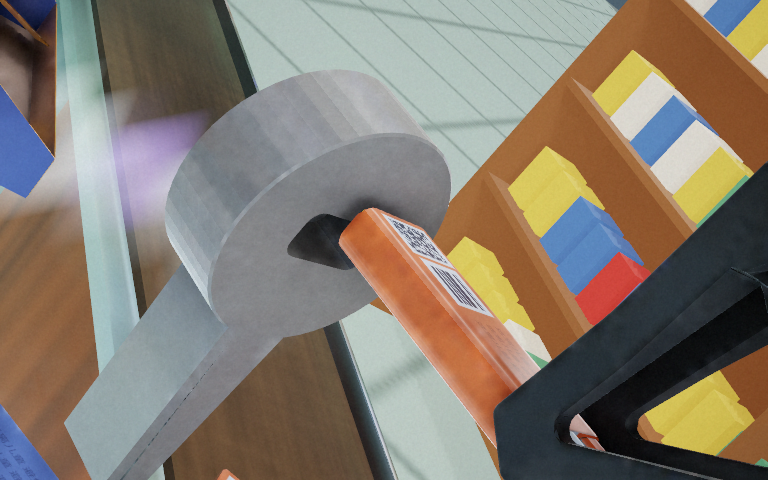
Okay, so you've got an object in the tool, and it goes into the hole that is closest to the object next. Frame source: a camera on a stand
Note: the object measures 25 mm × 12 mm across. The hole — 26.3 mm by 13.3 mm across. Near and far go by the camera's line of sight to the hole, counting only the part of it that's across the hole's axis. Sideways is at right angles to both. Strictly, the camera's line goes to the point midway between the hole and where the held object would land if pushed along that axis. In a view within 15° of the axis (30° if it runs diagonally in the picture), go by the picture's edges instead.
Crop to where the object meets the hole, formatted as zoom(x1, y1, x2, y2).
zoom(240, 140, 580, 480)
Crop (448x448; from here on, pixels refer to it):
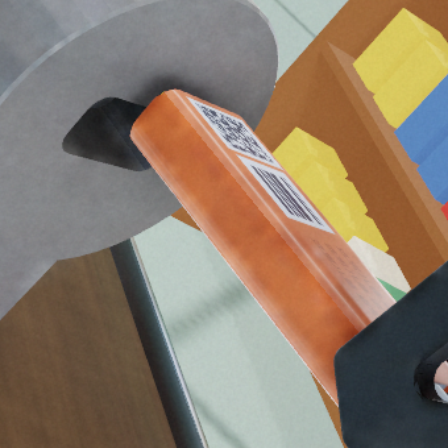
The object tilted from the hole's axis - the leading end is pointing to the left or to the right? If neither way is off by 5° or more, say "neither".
neither
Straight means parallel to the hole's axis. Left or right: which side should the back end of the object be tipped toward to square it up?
Left
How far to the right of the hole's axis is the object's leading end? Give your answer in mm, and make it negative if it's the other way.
9
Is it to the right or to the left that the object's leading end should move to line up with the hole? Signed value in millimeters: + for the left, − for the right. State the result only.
9
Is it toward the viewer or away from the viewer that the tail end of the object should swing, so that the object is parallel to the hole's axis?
Away
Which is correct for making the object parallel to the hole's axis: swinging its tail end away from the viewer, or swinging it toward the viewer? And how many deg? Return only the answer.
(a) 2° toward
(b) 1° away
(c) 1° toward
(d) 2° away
d
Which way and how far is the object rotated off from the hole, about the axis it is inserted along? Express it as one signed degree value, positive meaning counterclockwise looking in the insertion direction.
-3°
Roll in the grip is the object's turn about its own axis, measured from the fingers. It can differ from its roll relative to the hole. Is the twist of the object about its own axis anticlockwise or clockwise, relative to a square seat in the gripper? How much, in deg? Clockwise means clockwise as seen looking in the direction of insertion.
2° clockwise
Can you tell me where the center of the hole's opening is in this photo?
[125, 135]
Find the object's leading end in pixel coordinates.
[186, 126]
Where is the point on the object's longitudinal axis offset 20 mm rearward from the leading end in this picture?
[248, 203]
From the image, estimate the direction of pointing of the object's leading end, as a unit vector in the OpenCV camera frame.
[-0.52, -0.64, 0.57]
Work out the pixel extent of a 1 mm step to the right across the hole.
5.7
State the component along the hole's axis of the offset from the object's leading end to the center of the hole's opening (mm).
5
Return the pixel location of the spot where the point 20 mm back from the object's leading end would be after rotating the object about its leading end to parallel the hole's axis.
[246, 207]
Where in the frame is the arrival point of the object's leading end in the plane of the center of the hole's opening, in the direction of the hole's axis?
[170, 105]
